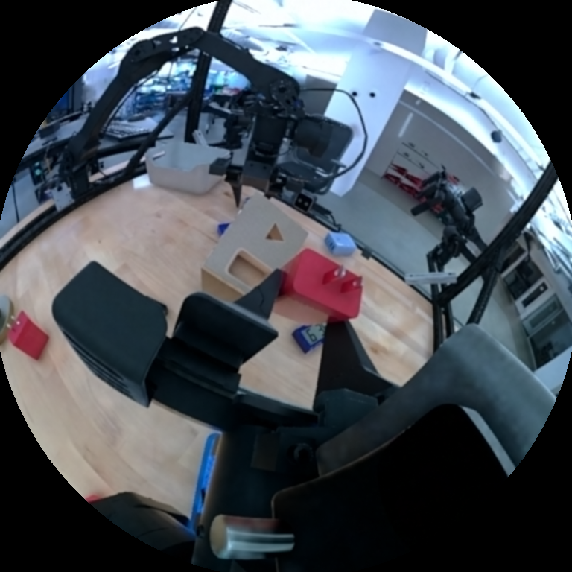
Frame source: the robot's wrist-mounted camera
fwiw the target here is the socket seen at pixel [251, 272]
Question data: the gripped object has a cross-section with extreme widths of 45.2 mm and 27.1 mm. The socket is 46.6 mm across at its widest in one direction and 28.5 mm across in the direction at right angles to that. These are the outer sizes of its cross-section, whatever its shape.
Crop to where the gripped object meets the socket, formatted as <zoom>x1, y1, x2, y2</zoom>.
<zoom>210, 160, 420, 370</zoom>
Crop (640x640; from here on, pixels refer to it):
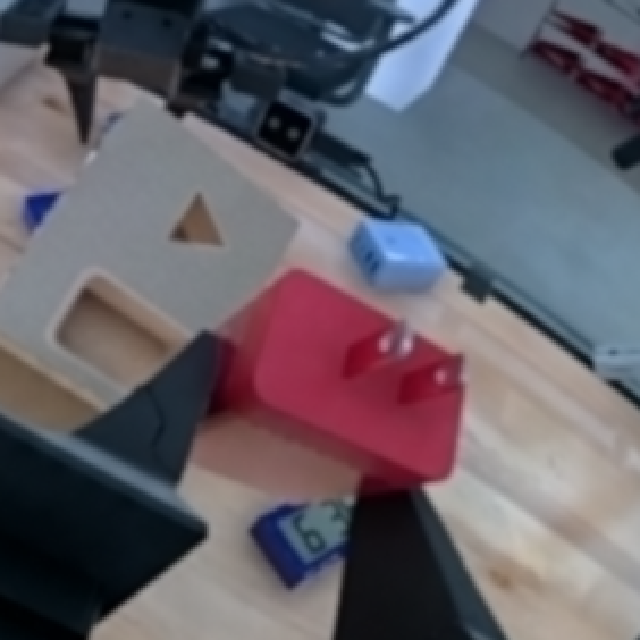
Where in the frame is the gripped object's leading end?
[241, 430]
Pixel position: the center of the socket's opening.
[126, 341]
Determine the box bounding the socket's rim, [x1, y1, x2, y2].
[48, 269, 198, 411]
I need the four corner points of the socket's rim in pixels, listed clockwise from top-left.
[93, 269], [198, 343], [159, 411], [48, 339]
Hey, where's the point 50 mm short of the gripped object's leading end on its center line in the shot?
[358, 384]
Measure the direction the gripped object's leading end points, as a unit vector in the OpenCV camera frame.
[-0.42, 0.24, 0.88]
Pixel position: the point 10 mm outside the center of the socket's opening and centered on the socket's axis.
[136, 339]
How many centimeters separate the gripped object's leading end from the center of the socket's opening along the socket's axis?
6.59 cm
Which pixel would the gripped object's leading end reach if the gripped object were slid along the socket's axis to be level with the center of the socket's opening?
[149, 415]
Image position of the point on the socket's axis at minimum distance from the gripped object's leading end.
[211, 327]
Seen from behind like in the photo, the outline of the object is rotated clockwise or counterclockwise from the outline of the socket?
counterclockwise
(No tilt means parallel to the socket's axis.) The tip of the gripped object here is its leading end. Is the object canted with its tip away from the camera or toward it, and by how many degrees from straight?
Tip away from the camera, 3°
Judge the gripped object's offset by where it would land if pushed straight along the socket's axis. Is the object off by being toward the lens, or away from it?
Away from the lens, 9.1 mm.
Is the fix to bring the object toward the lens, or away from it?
Toward the lens, 9.1 mm.
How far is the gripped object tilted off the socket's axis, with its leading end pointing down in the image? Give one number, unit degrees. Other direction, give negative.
+14
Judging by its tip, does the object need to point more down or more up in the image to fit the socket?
up
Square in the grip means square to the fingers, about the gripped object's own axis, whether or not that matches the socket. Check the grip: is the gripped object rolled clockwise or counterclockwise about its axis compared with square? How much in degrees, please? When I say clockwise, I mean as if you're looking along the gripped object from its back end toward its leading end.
counterclockwise, 7 degrees
